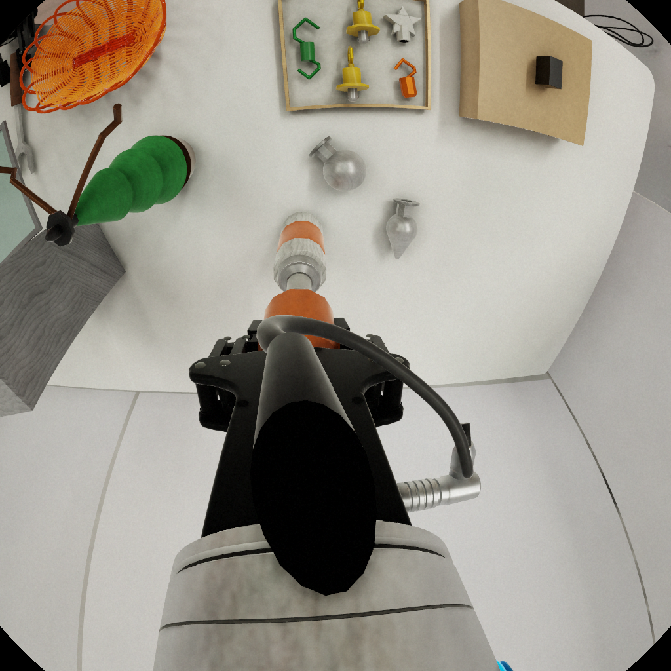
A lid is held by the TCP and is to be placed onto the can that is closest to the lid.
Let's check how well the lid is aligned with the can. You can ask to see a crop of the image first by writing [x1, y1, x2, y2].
[250, 250, 370, 370]
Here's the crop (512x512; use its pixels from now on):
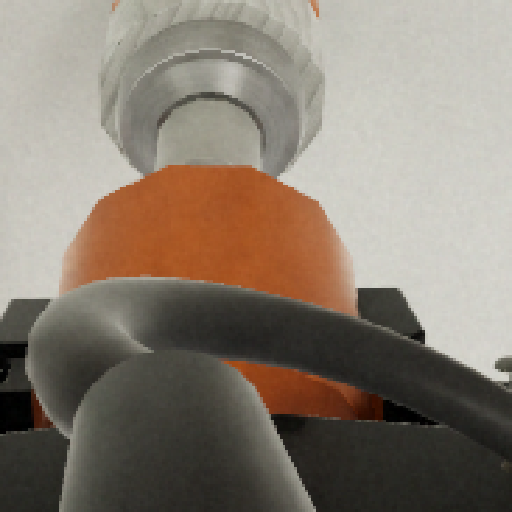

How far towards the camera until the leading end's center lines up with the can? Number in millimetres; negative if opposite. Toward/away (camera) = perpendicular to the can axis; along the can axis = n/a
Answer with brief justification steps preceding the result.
Leading end at (207, 284), can at (206, 204)
Gap along the axis ≈ 26.6 mm
Pushed straight on, it lands at (210, 184)
Its miss has a component of 20.4 px nearer to the camera
Scale that way ≈ 5.02 px/mm
Offset = 20.4 / 5.02 = 4.1 mm
Answer: -4.1

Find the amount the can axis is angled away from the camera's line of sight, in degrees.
35

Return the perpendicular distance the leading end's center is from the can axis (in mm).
4.1
